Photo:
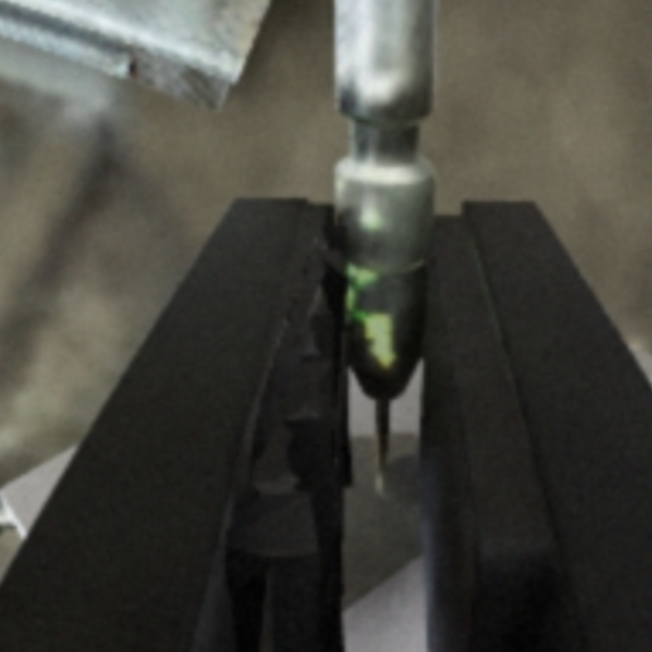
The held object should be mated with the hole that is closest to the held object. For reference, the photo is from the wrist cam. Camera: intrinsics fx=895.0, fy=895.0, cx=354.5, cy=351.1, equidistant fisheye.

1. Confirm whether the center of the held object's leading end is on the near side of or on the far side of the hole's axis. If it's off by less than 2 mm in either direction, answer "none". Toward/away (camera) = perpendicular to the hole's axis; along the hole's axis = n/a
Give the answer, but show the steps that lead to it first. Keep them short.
Leading end at (381, 492), hole at (413, 477)
Gap along the axis ≈ 3.0 mm
Pushed straight in, it lands at (387, 515)
Its miss has a component of 29.8 px to the near side
Scale that way ≈ 6.23 px/mm
Offset = 29.8 / 6.23 = 4.8 mm
=> near side
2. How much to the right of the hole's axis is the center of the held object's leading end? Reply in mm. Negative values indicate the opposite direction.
-3.5
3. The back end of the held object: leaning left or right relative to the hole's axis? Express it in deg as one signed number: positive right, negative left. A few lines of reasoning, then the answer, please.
Leading end at (381, 492)
30 mm back along its center line: (386, 199)
If it were straight, that would be at (305, 209)
The difference has a component of 80.5 px right
At about 12.42 px/mm, that's 80.5 / 12.42 = 6.5 mm
Its back end leans asin(6.5 / 30) = 13° that way, so its leading end points left
=> 13
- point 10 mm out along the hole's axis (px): (394, 399)
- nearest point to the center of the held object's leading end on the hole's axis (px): (408, 455)
